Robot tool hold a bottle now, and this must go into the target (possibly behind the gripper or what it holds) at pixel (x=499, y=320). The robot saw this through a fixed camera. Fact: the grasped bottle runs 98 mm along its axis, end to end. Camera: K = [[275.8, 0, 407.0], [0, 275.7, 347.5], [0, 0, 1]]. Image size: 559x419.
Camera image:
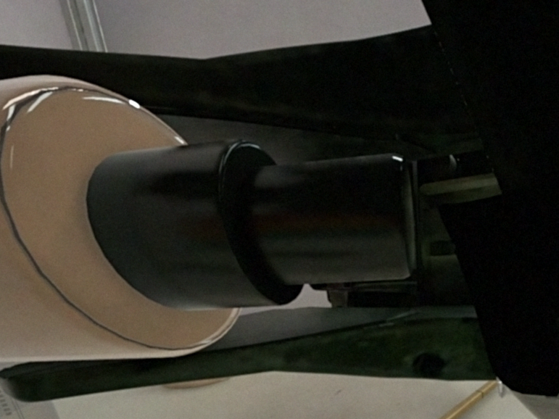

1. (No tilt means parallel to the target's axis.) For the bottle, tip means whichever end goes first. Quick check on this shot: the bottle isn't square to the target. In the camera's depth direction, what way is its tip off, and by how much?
Away from the camera, 9°

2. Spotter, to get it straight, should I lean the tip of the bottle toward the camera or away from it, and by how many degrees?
Toward the camera, 9°

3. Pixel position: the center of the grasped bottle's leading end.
(410, 220)

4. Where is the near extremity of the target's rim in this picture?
(505, 337)

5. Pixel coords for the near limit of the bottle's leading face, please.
(405, 208)

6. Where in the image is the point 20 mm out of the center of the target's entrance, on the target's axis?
(373, 323)

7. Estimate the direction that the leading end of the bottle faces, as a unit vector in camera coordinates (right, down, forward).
[0.99, -0.03, -0.10]

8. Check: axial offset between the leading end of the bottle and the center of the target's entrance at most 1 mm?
no

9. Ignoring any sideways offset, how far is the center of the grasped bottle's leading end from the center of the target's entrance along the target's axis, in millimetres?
12 mm

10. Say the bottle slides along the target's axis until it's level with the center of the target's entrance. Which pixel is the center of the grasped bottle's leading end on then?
(501, 209)

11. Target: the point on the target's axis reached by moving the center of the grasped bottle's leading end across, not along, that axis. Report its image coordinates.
(417, 322)
